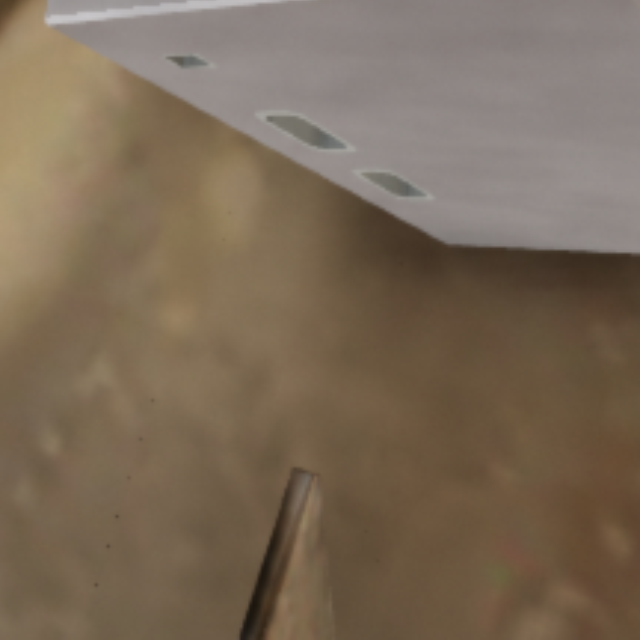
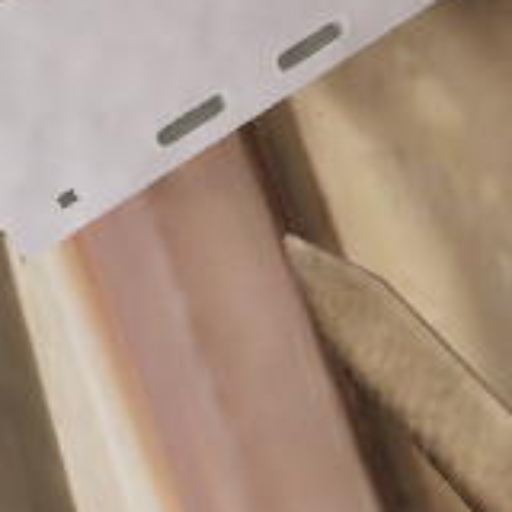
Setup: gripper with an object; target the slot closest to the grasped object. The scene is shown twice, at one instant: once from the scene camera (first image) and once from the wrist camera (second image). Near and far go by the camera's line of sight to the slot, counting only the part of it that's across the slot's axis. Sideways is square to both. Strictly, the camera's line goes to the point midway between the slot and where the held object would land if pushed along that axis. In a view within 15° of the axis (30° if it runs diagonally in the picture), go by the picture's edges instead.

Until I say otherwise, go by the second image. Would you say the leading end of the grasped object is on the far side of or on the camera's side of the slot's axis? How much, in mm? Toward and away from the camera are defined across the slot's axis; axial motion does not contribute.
4 mm to the camera's side
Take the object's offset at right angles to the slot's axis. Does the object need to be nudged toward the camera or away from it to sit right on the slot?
Away from it
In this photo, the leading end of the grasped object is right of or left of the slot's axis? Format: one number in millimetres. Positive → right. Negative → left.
0
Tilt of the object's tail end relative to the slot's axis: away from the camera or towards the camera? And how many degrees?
2.9° away
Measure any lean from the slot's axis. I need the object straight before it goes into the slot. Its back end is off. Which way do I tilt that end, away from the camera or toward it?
Toward the camera.
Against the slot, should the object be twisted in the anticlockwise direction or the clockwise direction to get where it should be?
clockwise
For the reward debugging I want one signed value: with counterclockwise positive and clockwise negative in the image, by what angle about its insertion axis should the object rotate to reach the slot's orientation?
-11.0°
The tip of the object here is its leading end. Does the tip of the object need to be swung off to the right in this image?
Yes.
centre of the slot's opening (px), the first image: (307, 132)
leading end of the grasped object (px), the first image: (305, 470)
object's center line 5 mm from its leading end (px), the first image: (298, 532)
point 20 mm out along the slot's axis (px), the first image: (283, 349)
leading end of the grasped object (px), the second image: (288, 239)
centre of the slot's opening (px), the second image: (191, 120)
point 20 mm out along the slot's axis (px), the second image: (263, 205)
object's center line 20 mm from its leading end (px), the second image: (384, 341)
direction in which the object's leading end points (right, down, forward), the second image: [-0.61, -0.64, 0.46]
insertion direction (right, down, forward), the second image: [-0.56, -0.65, 0.51]
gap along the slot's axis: 30 mm
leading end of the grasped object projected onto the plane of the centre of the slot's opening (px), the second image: (176, 107)
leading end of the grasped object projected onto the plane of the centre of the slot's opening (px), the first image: (340, 128)
